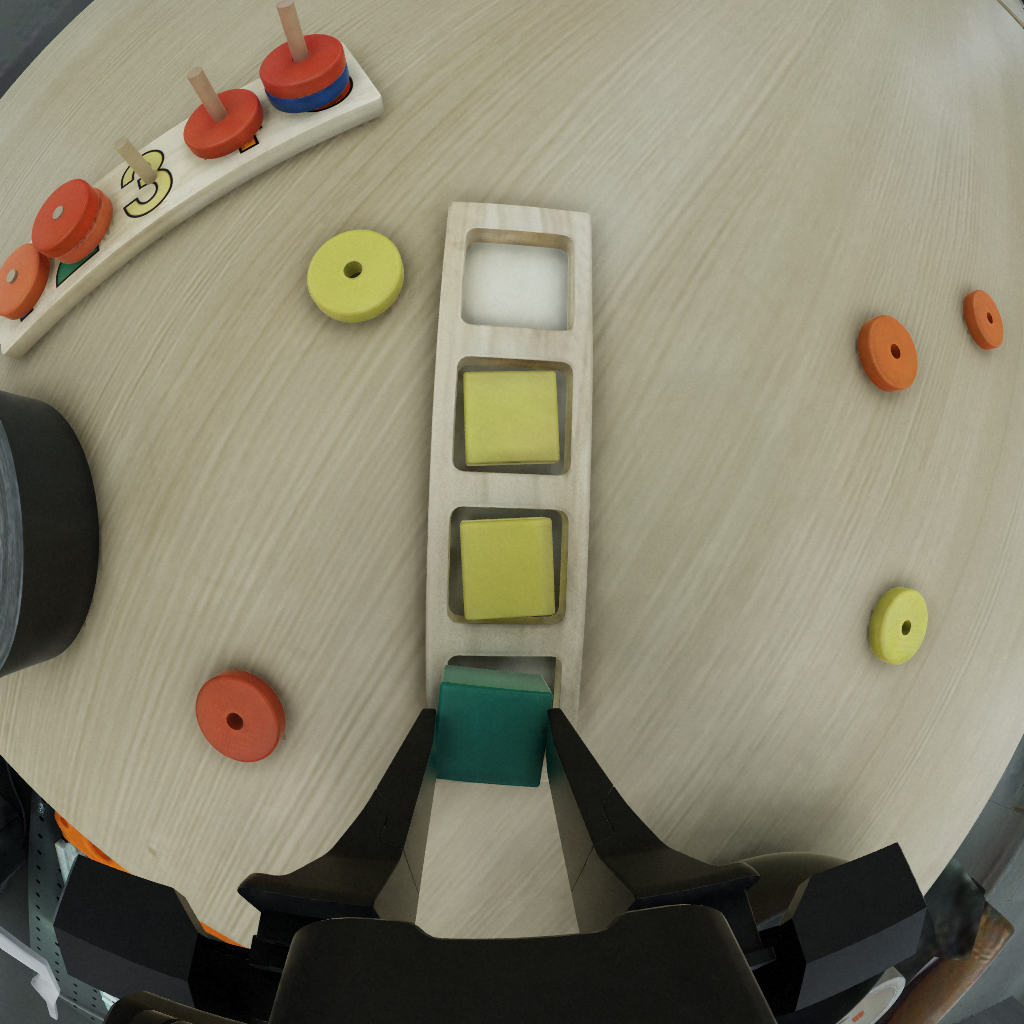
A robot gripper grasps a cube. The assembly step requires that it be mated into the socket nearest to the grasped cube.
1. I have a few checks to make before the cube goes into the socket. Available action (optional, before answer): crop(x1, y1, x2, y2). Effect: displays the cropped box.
crop(380, 560, 660, 840)
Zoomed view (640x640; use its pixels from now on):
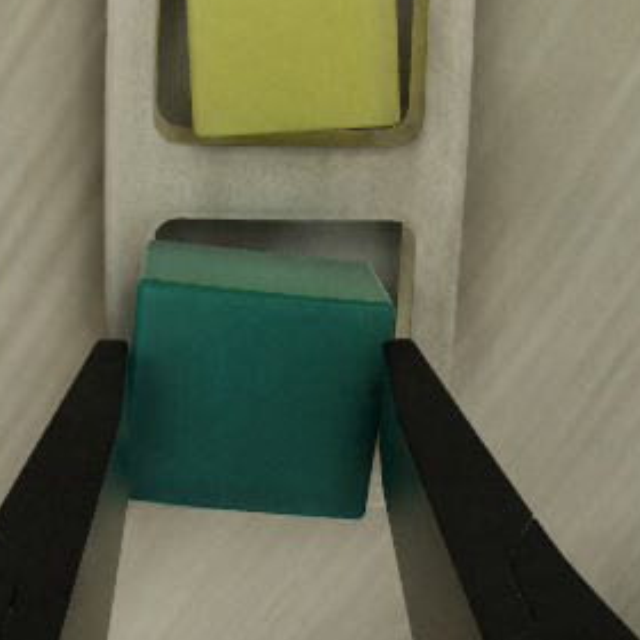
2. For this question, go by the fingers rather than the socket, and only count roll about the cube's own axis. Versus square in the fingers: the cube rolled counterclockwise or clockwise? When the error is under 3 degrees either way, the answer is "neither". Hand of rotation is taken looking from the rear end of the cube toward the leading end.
Clockwise
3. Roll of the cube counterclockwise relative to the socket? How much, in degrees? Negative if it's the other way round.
-5.2
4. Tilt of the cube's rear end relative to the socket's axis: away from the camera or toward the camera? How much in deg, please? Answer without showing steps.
Toward, 5.1 degrees
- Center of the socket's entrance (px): [281, 340]
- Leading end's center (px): [247, 350]
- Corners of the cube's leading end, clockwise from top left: [147, 237], [371, 260], [344, 453], [126, 433]
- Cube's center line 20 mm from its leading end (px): [253, 395]
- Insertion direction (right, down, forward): [-0.09, -0.02, 1.00]
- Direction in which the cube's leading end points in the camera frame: [-0.08, 0.07, 0.99]
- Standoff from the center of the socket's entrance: 2.9 mm
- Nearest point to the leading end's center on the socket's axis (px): [282, 347]
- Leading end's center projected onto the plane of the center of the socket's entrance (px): [246, 342]
